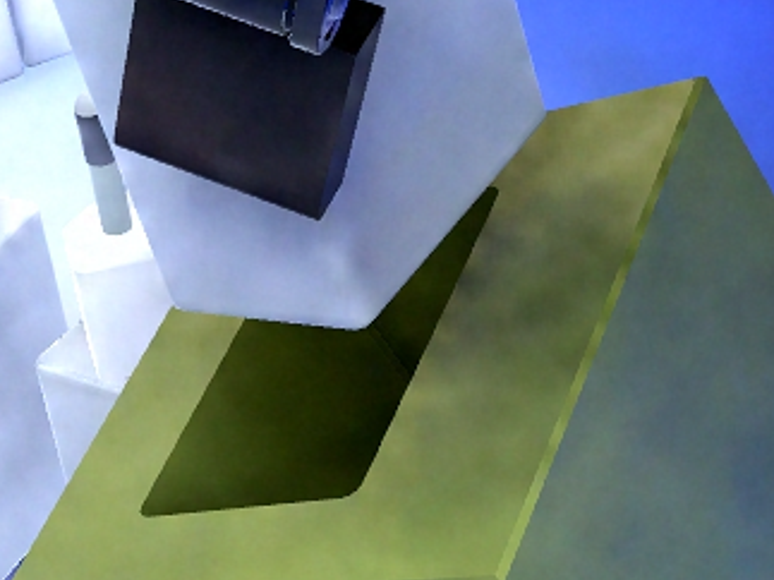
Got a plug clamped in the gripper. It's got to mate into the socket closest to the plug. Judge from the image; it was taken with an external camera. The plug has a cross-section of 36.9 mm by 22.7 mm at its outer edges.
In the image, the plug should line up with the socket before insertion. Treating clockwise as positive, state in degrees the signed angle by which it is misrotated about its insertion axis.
+6°
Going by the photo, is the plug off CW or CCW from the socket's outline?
It's off 6° CW.
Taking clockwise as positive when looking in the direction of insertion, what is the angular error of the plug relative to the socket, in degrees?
6°
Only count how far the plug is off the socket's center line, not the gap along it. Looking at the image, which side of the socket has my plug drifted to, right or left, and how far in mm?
Right, 11.2 mm
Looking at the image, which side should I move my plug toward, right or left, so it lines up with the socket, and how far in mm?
Left, 11.2 mm
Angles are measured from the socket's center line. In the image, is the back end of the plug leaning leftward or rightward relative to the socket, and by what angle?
Rightward, 15°
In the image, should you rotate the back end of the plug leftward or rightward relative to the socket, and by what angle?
Leftward, 15°
